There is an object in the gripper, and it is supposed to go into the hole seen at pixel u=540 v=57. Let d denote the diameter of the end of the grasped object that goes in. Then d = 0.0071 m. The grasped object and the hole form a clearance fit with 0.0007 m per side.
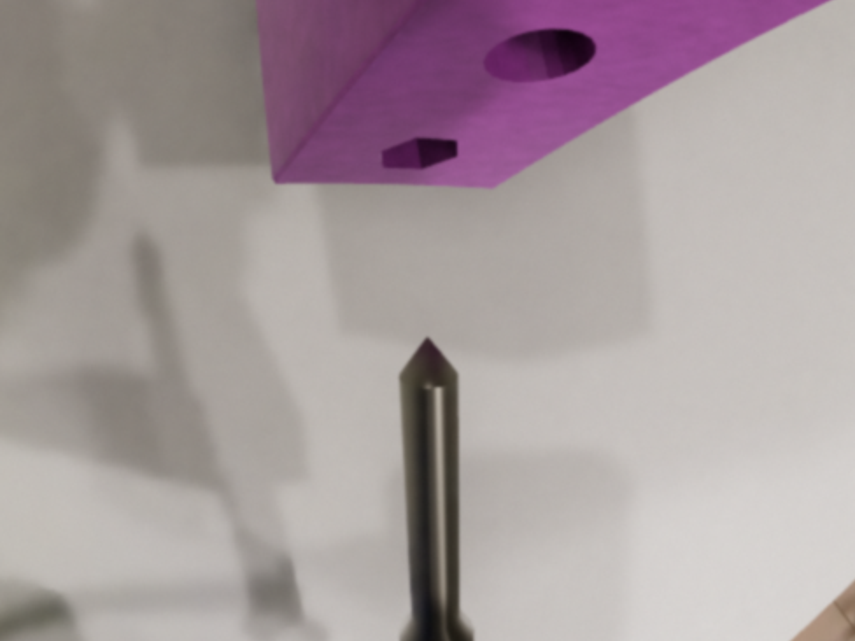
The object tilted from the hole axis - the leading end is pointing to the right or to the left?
right

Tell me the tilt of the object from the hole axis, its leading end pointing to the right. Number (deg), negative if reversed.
9

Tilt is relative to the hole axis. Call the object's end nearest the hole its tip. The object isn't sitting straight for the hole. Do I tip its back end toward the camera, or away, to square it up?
Toward

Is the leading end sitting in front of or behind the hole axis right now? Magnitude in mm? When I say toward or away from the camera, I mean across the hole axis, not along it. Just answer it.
1 mm behind
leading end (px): (427, 336)
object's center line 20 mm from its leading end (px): (433, 552)
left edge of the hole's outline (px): (483, 65)
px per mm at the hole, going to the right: 13.1
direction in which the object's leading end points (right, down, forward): [-0.01, -0.84, -0.55]
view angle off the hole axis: 62°
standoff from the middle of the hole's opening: 20 mm
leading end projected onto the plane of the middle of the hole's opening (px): (390, 89)
